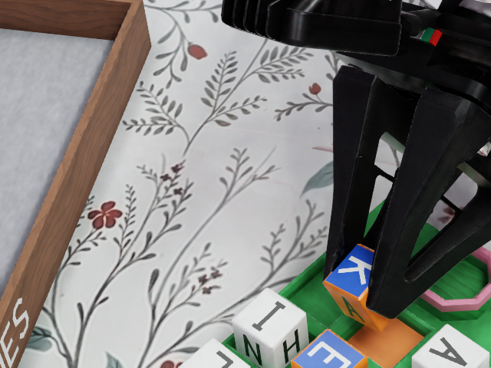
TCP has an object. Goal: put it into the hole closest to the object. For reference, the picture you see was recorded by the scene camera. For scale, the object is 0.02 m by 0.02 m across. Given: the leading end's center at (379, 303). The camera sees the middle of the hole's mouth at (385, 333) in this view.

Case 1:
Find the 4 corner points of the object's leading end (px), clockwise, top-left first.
(378, 274), (416, 293), (381, 334), (343, 314)
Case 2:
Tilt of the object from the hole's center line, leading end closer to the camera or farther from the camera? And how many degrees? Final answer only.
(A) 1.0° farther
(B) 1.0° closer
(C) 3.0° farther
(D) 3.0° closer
D
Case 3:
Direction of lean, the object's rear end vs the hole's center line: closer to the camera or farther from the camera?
farther
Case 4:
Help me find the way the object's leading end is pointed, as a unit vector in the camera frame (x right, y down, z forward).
[0.45, 0.64, 0.62]
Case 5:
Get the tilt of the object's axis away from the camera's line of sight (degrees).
44.5°
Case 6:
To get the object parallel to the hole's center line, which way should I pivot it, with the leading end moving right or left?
left
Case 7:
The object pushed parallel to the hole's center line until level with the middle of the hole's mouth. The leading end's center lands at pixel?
(380, 331)
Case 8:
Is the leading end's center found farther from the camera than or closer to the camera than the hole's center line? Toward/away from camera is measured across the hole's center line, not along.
farther
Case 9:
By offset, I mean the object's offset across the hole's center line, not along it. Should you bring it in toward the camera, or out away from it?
In toward the camera
